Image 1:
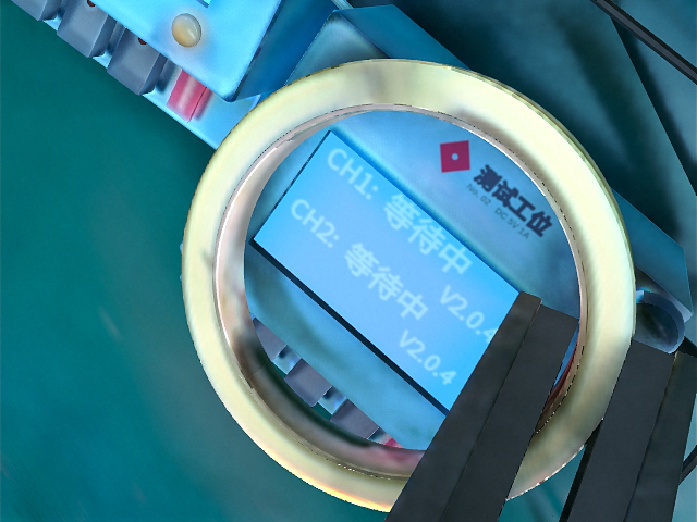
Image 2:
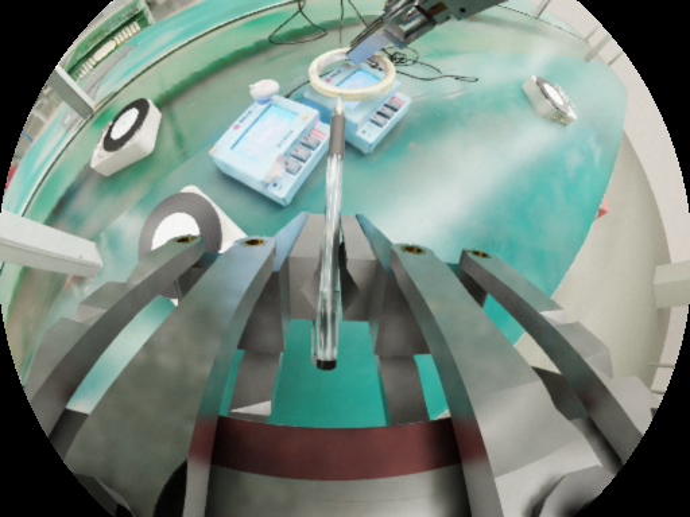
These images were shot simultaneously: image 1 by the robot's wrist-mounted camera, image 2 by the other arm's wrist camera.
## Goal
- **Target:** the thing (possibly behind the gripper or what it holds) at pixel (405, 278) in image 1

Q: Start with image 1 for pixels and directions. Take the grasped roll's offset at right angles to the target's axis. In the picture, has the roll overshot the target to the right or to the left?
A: It has overshot to the right.
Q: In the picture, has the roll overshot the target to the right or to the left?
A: It has overshot to the right.
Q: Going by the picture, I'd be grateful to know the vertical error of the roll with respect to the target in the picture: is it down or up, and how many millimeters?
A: Up, 4 mm
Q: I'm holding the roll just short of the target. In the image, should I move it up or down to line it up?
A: down
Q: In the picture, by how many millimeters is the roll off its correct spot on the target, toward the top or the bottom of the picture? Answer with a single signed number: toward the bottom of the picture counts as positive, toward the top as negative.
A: -4 mm
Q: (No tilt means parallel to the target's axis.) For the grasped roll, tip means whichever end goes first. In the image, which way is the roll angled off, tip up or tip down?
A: Tip down
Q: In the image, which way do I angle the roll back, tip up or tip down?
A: Tip up
